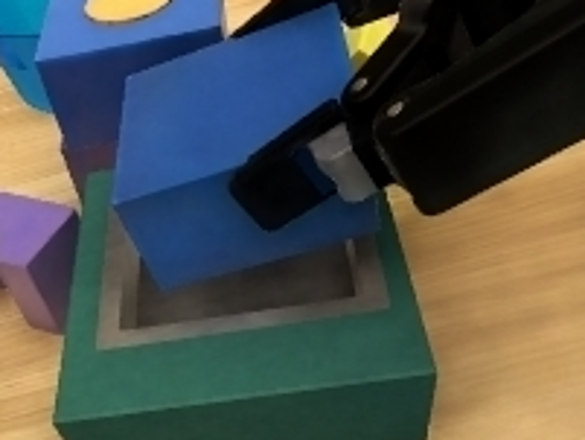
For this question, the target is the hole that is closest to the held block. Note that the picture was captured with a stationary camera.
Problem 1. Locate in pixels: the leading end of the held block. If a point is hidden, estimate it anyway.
(260, 194)
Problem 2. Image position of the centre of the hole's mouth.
(233, 234)
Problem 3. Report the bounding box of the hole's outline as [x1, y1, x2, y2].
[117, 152, 365, 331]
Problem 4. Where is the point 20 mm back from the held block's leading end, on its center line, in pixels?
(244, 145)
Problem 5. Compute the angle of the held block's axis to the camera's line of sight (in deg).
55.6
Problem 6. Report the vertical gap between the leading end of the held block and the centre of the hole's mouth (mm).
6.6
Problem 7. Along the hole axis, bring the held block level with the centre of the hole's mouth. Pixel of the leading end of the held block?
(263, 210)
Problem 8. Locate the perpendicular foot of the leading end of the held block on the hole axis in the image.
(230, 219)
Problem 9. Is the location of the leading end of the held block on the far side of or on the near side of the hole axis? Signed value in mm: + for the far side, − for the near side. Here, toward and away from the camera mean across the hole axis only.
10.8
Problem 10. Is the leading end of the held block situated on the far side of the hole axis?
Yes
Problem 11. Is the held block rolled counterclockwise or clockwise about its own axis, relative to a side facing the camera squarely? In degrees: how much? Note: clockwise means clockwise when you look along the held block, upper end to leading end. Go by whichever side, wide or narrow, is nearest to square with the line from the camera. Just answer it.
8.8° clockwise
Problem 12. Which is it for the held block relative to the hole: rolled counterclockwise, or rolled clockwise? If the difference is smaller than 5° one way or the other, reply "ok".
ok
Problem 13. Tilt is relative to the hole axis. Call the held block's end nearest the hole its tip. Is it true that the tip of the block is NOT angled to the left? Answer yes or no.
yes
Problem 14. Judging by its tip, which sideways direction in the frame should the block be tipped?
Left
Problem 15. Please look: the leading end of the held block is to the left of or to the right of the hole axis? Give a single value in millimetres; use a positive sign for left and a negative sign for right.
-12.0
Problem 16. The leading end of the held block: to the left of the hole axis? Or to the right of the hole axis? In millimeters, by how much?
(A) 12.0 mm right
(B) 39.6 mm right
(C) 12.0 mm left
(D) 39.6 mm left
A
